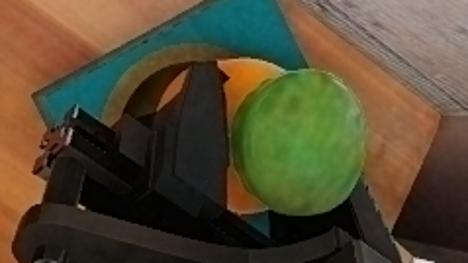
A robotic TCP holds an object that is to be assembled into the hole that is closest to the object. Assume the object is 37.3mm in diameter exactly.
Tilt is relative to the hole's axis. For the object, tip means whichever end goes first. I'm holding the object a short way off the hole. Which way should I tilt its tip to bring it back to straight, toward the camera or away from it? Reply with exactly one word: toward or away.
away

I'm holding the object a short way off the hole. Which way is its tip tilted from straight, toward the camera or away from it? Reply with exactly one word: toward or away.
toward

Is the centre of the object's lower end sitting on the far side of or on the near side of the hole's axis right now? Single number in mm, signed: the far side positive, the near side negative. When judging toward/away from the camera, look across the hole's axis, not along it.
5.0

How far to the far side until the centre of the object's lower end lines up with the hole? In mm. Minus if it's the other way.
-5.0

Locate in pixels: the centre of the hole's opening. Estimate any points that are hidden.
(193, 140)

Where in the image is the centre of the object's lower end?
(216, 130)

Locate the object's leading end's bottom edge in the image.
(204, 202)

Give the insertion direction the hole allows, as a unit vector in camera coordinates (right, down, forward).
[-0.35, 0.10, 0.93]

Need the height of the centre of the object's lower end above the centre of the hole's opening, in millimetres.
2.0 mm

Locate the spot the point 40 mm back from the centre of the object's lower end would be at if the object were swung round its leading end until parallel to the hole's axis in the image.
(287, 142)

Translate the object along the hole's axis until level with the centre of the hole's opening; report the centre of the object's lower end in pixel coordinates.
(213, 130)
